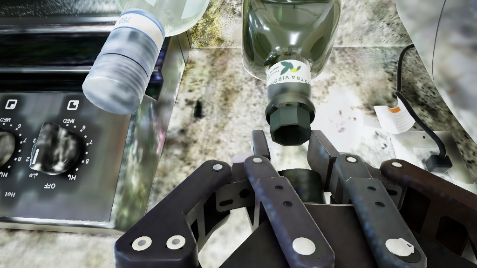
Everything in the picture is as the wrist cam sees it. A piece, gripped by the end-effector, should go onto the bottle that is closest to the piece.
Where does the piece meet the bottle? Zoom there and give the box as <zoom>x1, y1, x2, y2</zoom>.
<zoom>250, 90, 370, 210</zoom>
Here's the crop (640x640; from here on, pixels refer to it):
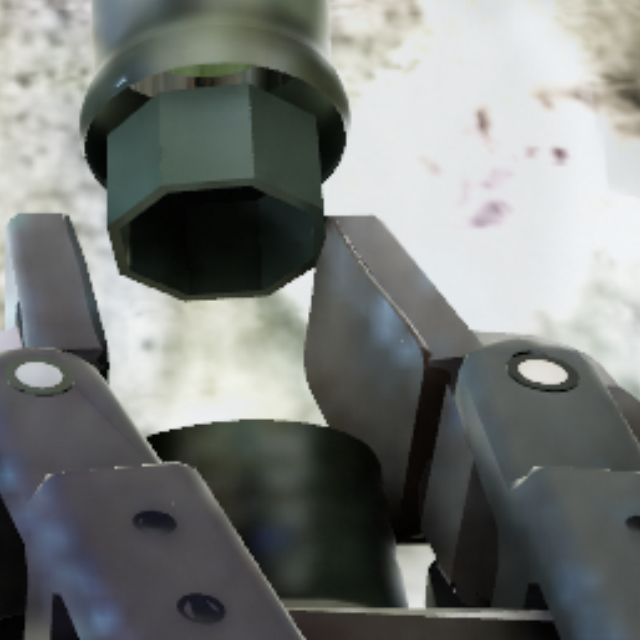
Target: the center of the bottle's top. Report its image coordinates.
(217, 243)
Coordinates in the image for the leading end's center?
(225, 482)
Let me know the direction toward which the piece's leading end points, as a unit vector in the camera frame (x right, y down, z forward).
[-0.02, -0.84, 0.54]
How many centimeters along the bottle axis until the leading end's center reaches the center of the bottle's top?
2.98 cm
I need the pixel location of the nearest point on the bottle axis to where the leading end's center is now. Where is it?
(227, 482)
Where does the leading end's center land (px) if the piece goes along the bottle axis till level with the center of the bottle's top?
(216, 244)
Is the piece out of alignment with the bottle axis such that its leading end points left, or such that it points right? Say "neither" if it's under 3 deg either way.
left
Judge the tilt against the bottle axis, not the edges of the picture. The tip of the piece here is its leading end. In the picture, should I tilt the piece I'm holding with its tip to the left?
No
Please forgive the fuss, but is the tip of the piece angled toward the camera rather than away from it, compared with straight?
Yes
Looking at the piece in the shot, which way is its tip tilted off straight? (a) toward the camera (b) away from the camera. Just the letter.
a
